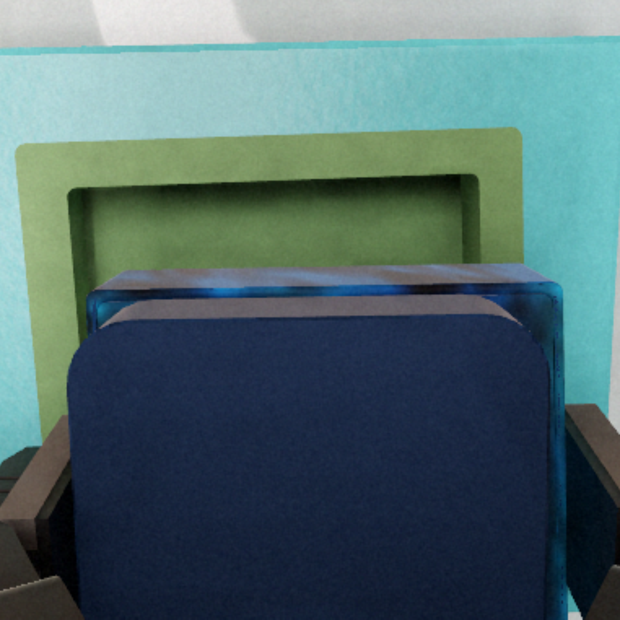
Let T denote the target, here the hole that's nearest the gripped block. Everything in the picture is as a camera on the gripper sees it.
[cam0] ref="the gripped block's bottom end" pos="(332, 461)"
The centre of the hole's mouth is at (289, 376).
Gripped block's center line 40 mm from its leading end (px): (338, 561)
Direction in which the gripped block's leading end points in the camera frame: [0.00, -0.16, 0.99]
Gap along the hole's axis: 14.1 mm
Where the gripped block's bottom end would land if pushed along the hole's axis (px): (325, 430)
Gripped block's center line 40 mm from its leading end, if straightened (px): (361, 588)
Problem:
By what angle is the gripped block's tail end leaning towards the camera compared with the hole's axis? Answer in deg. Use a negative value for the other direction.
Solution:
+6
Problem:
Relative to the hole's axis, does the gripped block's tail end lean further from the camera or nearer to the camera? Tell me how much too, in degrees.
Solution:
Nearer, 6°
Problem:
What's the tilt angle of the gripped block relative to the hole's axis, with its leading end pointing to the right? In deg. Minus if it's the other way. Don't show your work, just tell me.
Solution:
+3
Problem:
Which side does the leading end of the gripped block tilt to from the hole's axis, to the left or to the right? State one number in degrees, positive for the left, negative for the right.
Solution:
-3
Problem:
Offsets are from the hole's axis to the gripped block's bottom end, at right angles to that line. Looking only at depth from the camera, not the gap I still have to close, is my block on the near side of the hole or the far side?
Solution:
It's on the far side.
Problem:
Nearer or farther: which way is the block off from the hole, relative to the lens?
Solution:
Farther
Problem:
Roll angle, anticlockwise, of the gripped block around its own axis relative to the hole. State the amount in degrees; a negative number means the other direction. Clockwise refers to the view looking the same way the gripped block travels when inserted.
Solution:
-1
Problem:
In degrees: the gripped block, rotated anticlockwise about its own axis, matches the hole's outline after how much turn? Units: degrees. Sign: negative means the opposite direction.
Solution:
+1
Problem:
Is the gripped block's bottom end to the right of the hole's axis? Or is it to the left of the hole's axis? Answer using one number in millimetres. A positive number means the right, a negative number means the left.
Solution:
+4.4
